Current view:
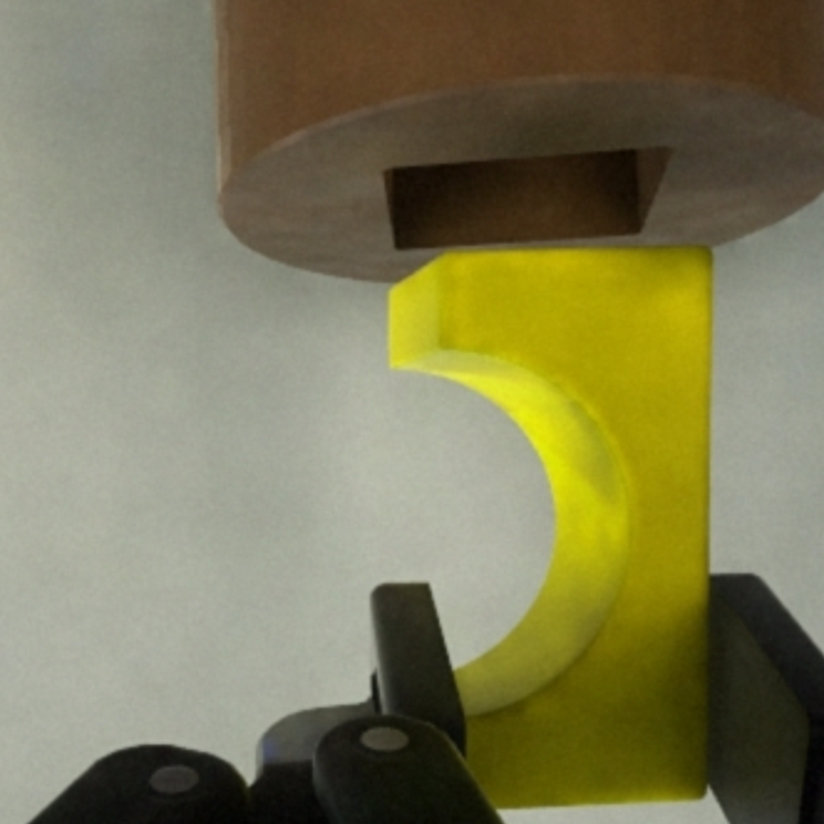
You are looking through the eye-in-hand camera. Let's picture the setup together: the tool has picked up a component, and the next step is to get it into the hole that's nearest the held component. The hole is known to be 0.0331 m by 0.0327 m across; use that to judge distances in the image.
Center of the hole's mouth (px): [521, 204]
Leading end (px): [538, 265]
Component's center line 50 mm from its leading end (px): [543, 696]
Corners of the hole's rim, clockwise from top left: [382, 168], [676, 145], [639, 234], [394, 251]
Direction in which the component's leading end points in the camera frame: [-0.03, -1.00, -0.08]
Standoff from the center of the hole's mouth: 11.4 mm
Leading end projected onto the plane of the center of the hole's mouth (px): [534, 167]
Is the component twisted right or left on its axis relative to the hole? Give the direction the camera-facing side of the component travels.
Right
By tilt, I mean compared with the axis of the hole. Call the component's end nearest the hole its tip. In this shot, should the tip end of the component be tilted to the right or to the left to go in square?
It should be tilted to the left.
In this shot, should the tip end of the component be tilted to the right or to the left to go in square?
It should be tilted to the left.
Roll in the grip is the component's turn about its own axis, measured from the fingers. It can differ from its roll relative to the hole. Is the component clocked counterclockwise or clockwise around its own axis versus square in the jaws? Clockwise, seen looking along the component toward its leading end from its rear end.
Clockwise
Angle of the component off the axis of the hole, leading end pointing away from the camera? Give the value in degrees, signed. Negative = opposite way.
-8
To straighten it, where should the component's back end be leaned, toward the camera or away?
It should be leaned toward the camera.
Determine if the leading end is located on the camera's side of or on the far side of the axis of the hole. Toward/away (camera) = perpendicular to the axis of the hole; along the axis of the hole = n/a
Camera's side
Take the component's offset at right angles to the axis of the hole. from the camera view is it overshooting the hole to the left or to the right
to the right
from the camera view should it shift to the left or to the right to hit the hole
to the left
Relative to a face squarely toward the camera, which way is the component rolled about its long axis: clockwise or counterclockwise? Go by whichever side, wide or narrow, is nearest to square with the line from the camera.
Clockwise
